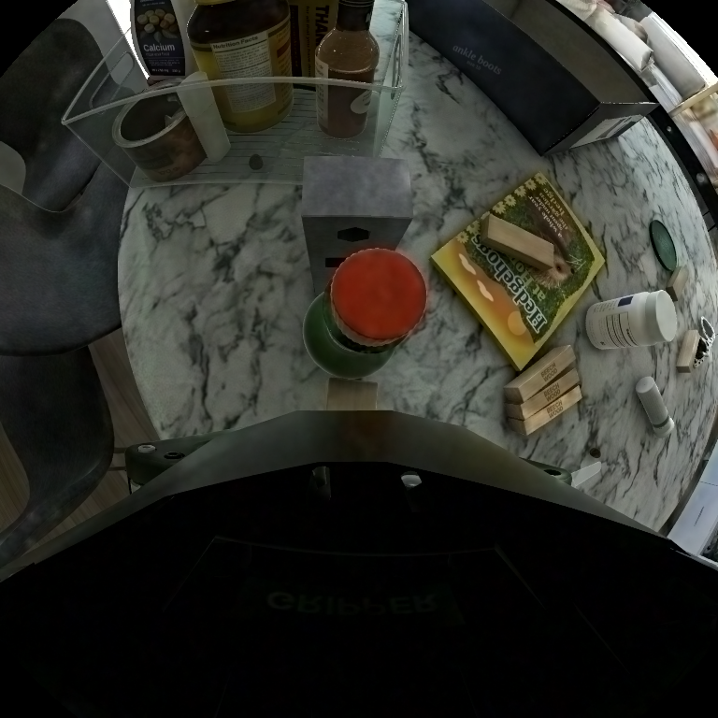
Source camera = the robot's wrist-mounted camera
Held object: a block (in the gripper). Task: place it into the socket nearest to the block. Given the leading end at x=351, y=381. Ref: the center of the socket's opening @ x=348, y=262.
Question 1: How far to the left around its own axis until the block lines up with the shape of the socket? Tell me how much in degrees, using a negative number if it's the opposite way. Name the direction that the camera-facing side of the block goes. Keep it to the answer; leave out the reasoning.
+7
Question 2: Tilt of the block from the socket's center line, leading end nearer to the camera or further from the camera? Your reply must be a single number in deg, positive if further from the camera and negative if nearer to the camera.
+10
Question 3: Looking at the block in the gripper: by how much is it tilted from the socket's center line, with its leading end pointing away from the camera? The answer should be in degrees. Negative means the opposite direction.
+10
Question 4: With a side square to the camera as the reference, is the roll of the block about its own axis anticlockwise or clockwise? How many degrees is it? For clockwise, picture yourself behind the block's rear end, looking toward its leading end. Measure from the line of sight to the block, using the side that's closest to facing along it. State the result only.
clockwise, 11 degrees
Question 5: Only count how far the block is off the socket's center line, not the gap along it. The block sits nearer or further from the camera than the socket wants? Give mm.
Nearer, 4.6 mm.
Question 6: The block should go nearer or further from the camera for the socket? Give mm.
Further, 4.6 mm.
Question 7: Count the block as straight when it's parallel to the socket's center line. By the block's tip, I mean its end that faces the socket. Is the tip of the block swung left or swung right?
It's swung right.
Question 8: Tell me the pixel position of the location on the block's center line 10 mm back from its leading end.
x=349, y=400
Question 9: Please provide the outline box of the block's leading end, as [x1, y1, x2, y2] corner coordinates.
[325, 376, 379, 385]
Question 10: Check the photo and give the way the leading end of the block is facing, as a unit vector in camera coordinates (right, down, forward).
[0.08, -0.98, 0.21]
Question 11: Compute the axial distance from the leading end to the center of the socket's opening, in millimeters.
65.3 mm
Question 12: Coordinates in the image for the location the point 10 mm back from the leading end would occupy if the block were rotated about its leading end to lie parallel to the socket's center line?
x=351, y=400
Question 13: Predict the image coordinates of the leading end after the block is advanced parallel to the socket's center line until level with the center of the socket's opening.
x=348, y=259
